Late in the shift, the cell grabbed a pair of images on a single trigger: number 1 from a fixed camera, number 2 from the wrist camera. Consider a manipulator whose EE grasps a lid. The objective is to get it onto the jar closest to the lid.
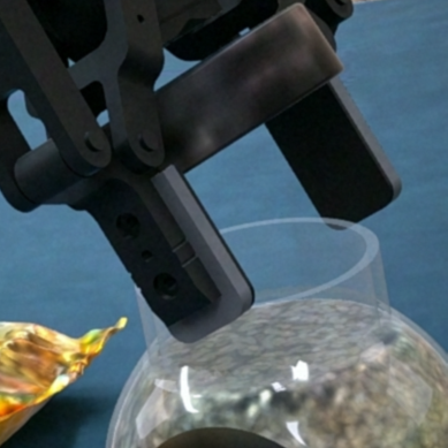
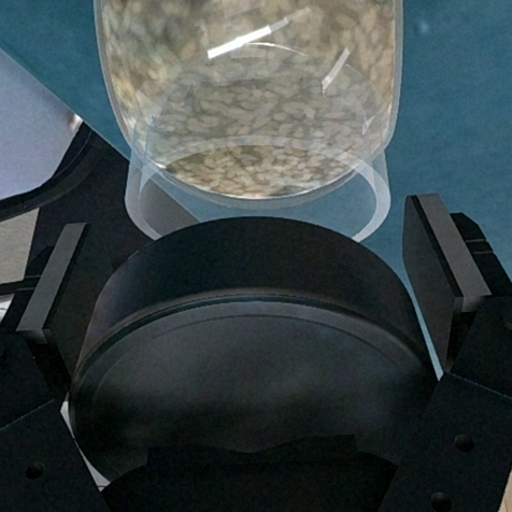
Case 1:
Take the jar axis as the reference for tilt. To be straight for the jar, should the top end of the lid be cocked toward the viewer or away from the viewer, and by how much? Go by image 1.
Toward the viewer, 17°
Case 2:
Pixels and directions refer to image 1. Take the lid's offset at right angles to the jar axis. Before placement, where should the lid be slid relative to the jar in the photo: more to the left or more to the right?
It should be slid more to the right.
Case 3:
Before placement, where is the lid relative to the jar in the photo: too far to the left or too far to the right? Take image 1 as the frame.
It's too far to the left.
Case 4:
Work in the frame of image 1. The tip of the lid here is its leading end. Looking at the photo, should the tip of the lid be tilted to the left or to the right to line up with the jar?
To the left.
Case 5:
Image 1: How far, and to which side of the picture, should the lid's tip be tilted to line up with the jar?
22° to the left
